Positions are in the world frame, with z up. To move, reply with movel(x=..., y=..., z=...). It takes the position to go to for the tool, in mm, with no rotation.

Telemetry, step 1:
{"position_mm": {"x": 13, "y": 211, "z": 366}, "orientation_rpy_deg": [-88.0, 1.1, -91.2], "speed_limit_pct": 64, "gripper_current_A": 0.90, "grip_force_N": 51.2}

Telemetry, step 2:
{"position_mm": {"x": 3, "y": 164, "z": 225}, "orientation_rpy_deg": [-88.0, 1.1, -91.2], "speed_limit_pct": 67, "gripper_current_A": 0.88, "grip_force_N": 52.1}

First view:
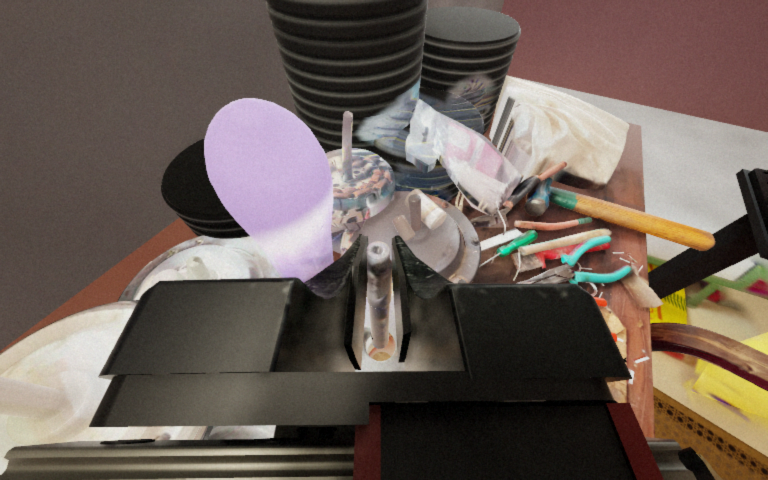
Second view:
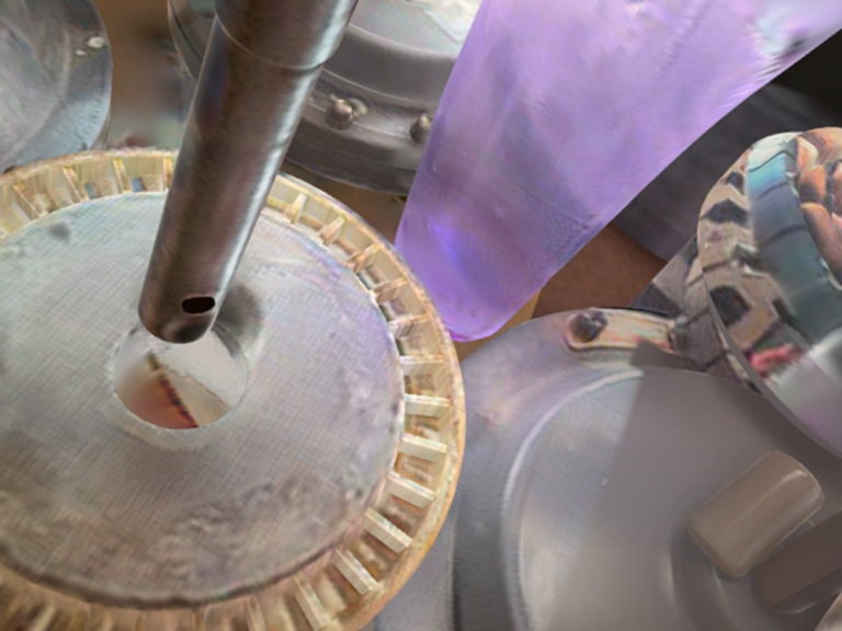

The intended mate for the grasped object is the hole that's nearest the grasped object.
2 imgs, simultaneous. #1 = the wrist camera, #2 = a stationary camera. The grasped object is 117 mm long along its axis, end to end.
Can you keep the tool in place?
movel(x=3, y=164, z=225)

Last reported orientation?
[-88.0, 1.1, -91.2]

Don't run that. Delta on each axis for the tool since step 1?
{"x": -10, "y": -47, "z": -141}
